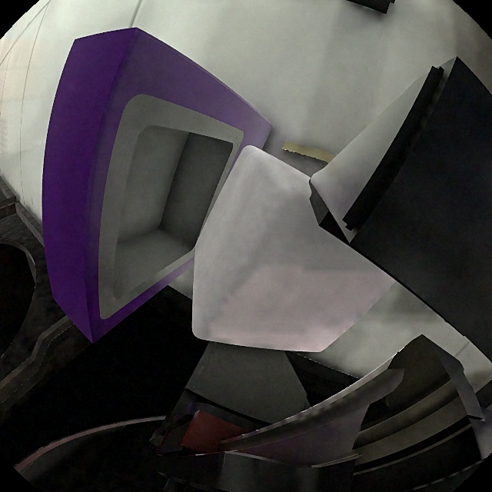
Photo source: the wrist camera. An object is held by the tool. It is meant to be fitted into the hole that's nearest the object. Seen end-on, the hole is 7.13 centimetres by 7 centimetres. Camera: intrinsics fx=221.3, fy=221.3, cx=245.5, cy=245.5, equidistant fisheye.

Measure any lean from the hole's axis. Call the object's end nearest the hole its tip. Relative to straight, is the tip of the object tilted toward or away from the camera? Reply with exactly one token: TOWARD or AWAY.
TOWARD
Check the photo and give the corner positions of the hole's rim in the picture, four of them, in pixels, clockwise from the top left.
[141, 123], [235, 143], [194, 248], [112, 303]
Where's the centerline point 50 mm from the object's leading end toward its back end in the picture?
[308, 260]
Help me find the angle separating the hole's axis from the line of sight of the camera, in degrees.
62°
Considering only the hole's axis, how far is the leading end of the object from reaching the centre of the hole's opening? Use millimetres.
21 mm
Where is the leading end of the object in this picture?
[218, 227]
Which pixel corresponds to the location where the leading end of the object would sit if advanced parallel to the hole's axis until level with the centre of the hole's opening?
[179, 205]
